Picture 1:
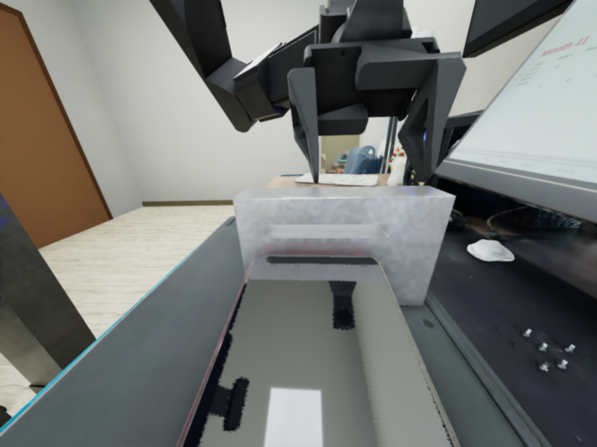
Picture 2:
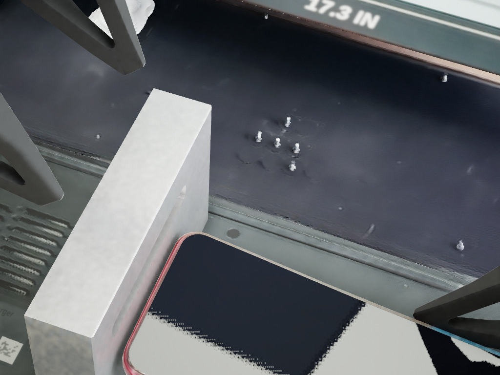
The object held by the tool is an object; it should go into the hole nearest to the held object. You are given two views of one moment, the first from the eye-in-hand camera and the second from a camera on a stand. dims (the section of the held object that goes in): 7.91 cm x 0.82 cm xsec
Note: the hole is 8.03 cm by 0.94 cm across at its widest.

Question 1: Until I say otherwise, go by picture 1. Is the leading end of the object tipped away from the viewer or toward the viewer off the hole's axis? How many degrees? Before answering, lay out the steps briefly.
If it were straight, the object would be seen about 33° from end-on
It's seen about 41° from end-on
Its back end leans 41 - 33 = 8° away from the viewer, so its leading end points toward the viewer
Answer: toward, 8°
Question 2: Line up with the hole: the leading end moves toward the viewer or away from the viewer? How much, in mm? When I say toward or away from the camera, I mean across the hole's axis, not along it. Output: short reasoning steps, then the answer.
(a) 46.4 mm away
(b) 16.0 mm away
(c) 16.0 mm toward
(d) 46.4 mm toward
Picture 1: leading end at (314, 256), hole at (325, 231)
Picture 2: leading end at (150, 295), hole at (150, 258)
Let g be the gap along the axis, d the offset away from picture 1's camera, and s the offset to the right in picture 1
s ≈ -9.0 mm
In picture 1 it looks 14.7 mm out along the axis: 0.44 g + 0.89 d + 0.07 s = 14.7
In picture 2 it looks 4.7 mm out along the axis: 0.97 g + 0.21 d + 0.11 s = 4.7
Solving: g = 2.4 mm, d = 16.0 mm
Answer: c
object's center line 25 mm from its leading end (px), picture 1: (315, 287)
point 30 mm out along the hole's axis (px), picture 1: (330, 258)
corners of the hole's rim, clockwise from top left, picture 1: (261, 224), (392, 224), (390, 238), (262, 238)
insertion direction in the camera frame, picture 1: [0.05, -0.40, 0.92]
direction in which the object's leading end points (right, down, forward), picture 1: [0.04, -0.51, 0.86]
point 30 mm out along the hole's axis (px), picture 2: (217, 279)
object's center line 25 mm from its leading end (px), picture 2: (204, 317)
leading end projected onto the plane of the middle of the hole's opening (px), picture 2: (145, 293)
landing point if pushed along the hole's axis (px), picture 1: (314, 254)
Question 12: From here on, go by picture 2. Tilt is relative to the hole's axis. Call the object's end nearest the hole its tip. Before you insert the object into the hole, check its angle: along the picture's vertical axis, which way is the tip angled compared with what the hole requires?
Up
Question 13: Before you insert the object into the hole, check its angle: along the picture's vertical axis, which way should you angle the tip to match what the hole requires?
Down
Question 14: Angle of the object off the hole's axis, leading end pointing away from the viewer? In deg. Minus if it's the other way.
-7
